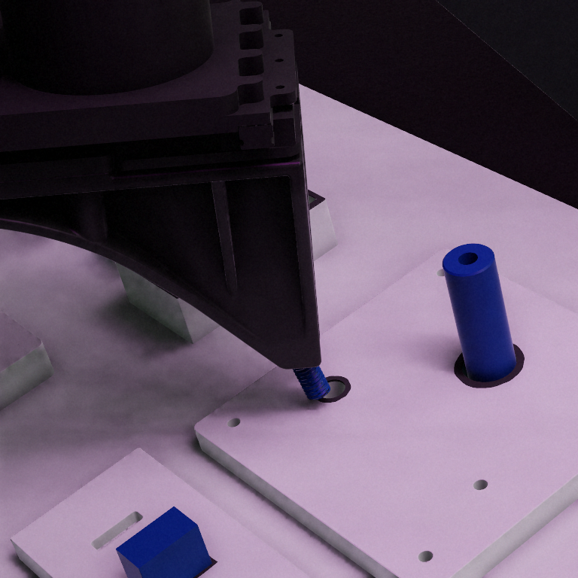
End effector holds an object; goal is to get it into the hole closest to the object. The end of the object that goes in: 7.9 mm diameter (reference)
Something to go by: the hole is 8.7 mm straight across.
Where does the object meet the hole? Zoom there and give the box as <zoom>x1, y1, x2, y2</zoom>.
<zoom>280, 350, 380, 450</zoom>
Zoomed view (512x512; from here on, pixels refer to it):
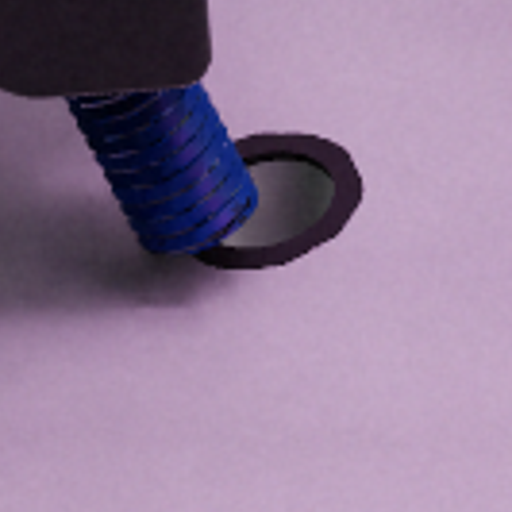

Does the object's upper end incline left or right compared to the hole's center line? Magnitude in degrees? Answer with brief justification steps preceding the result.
Leading end at (200, 219)
10 mm back along its center line: (132, 90)
If it were straight, that would be at (163, 95)
The difference has a component of 28.0 px left
At about 16.7 px/mm, that's 28.0 / 16.7 = 1.7 mm
Its upper end leans asin(1.7 / 10) = 10° that way, so its leading end points right
Answer: Left, 10°

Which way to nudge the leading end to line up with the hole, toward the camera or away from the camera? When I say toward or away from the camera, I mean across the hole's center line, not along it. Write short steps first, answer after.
Leading end at (200, 219), hole at (264, 199)
Gap along the axis ≈ 4.0 mm
Pushed straight in, it lands at (214, 268)
Its miss has a component of 51.6 px toward the camera
Scale that way ≈ 10.54 px/mm
Offset = 51.6 / 10.54 = 4.9 mm
Answer: Away

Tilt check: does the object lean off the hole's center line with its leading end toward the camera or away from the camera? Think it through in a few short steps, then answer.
If it were straight, the object would be seen about 50° from end-on
It's seen about 61° from end-on
Its upper end leans 61 - 50 = 11° away from the camera, so its leading end points toward the camera
Answer: Toward

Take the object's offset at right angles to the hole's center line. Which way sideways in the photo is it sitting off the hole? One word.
left

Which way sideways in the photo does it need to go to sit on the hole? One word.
right
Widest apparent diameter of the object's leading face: 130 px
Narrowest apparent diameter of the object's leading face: 64 px
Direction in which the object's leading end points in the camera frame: [0.41, 0.80, 0.44]
